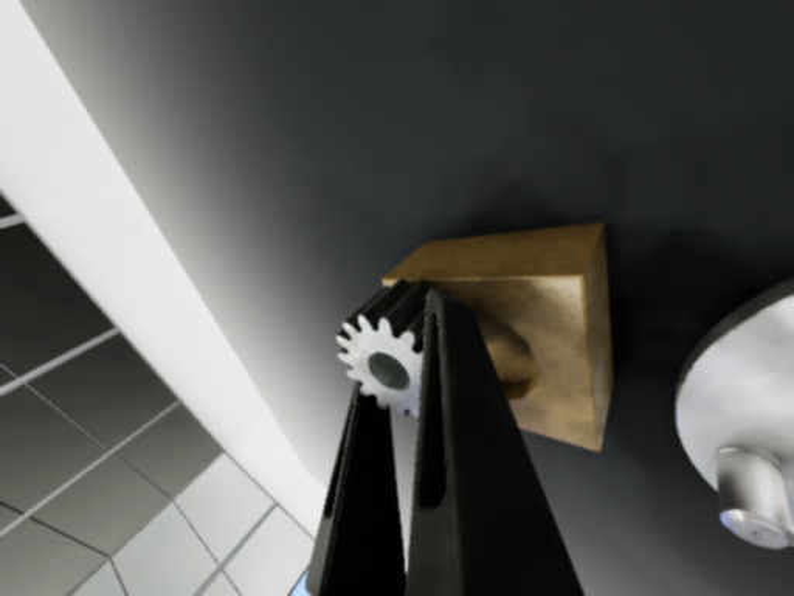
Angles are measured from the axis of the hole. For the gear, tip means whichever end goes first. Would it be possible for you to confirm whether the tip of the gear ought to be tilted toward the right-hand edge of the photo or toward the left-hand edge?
It ought to be tilted toward the right-hand edge.
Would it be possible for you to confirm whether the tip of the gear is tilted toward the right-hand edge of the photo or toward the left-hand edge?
It is tilted toward the left-hand edge.
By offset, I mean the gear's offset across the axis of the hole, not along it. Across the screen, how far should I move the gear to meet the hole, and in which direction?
20.8 mm to the right
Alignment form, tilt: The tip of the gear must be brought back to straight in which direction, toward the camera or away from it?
The tip must be brought back 7° toward the camera.
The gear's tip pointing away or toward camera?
away
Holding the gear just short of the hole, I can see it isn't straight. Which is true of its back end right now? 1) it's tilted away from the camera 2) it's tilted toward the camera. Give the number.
2
